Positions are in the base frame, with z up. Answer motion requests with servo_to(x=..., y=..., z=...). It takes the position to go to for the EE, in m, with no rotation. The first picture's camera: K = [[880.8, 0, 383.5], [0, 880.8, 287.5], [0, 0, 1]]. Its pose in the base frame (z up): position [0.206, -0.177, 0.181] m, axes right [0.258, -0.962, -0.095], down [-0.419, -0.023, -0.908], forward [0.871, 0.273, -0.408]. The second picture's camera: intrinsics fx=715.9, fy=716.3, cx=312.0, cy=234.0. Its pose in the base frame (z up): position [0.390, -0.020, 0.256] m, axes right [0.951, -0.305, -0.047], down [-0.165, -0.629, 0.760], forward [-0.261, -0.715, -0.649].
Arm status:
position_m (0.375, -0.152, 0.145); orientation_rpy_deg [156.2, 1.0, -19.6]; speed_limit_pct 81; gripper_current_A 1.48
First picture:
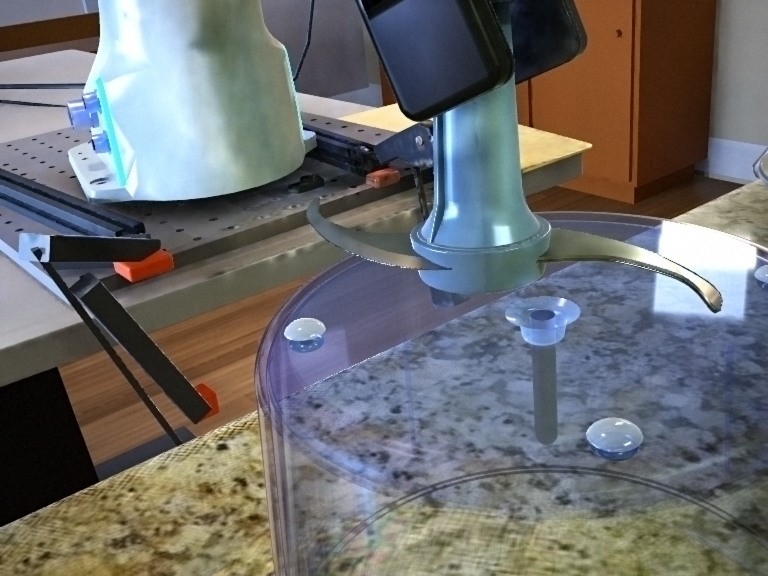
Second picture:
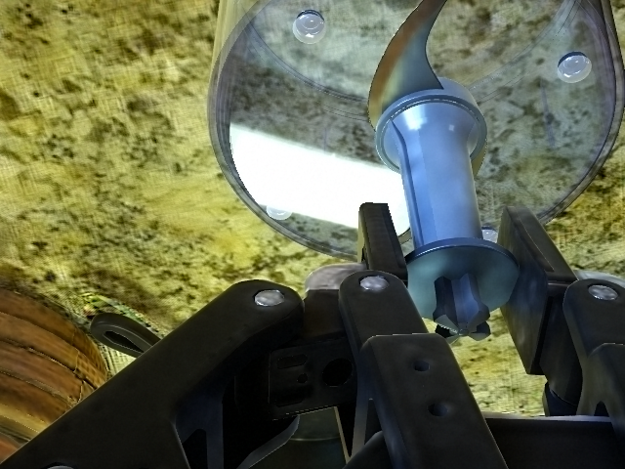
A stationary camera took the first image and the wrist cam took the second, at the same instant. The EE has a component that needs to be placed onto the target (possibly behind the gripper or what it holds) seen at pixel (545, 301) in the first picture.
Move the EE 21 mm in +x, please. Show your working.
Now at (0.375, -0.152, 0.145)
Move by (0.021, 0.000, 0.000)
x: 0.375 + 0.021 = 0.396
y: -0.152 + 0.000 = -0.152
z: 0.145 + 0.000 = 0.145
=> servo_to(x=0.396, y=-0.152, z=0.145)

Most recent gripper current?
1.48 A

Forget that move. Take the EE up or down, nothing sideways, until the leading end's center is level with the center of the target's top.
servo_to(x=0.375, y=-0.152, z=0.142)
